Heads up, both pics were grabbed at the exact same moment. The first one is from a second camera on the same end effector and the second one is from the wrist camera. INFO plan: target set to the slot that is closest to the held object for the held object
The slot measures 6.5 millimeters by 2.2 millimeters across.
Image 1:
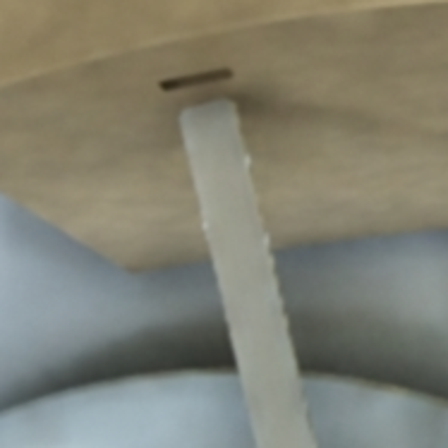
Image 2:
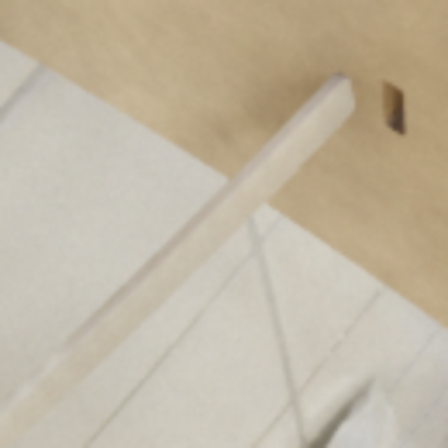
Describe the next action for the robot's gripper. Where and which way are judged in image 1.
Tilt the held object's tail end 6 degrees left and 6 degrees to the near side, pivoting on its leading end. Move the held object 0.001 m left and 0.004 m to the near side. Then slide it straight in.
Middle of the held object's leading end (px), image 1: (206, 105)
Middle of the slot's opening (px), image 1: (196, 79)
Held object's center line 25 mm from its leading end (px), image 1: (263, 357)
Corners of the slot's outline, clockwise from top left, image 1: (157, 82), (230, 67), (235, 77), (164, 91)
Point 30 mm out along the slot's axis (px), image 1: (231, 402)
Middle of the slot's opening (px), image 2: (393, 108)
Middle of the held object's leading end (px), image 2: (347, 88)
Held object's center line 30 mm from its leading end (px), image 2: (100, 334)
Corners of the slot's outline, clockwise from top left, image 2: (381, 78), (403, 91), (405, 137), (384, 124)
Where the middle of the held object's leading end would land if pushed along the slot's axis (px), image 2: (352, 82)
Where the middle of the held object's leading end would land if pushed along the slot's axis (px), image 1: (205, 98)
